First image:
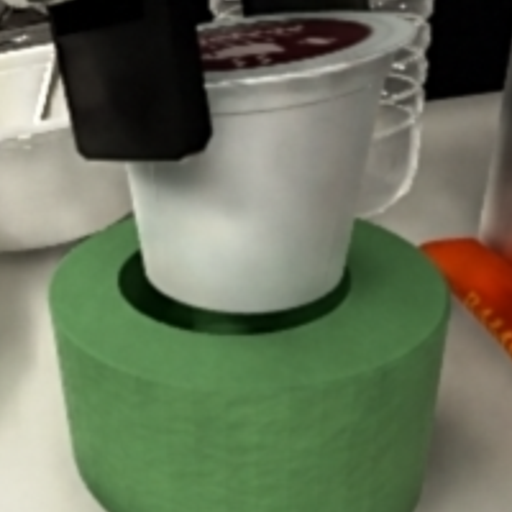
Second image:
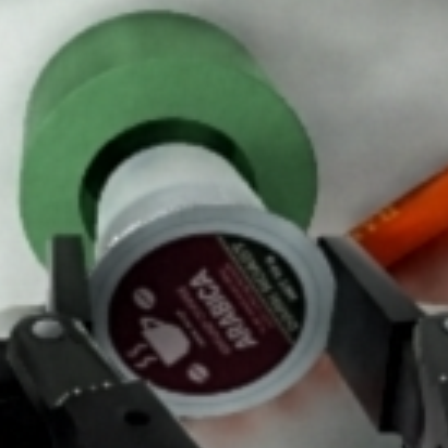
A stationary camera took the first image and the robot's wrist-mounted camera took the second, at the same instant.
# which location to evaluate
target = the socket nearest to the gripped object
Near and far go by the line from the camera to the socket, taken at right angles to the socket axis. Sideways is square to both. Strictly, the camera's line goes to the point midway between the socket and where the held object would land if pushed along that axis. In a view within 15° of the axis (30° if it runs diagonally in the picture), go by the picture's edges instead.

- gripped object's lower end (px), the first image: (238, 268)
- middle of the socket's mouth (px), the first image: (226, 273)
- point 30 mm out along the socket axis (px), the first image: (224, 132)
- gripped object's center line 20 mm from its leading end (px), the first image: (238, 175)
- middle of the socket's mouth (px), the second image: (167, 199)
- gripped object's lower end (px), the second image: (172, 208)
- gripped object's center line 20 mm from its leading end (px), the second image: (185, 251)
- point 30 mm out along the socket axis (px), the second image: (185, 265)
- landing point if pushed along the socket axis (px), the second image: (171, 206)
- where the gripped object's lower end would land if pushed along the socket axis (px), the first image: (238, 273)
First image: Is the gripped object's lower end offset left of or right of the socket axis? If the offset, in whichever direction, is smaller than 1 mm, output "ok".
right
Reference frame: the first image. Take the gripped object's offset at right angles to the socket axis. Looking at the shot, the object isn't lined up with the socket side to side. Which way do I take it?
Left
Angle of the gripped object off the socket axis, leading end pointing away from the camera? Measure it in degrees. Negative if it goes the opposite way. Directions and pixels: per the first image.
-1
